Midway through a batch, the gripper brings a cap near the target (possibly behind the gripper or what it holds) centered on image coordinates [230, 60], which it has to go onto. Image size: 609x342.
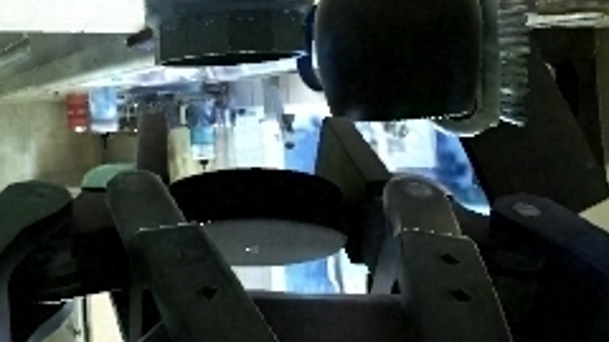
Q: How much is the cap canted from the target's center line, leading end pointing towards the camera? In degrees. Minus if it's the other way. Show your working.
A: If it were straight, the cap would be seen about 98° from end-on
It's seen about 72° from end-on
Its back end leans 98 - 72 = 26° towards the camera, so its leading end points away from the camera
Answer: -26
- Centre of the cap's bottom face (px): (248, 198)
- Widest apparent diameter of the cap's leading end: 182 px
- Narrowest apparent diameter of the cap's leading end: 57 px
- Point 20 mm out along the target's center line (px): (235, 138)
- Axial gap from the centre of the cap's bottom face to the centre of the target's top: 35.0 mm
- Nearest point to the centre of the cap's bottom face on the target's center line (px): (239, 197)
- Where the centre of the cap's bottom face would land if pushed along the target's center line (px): (239, 58)
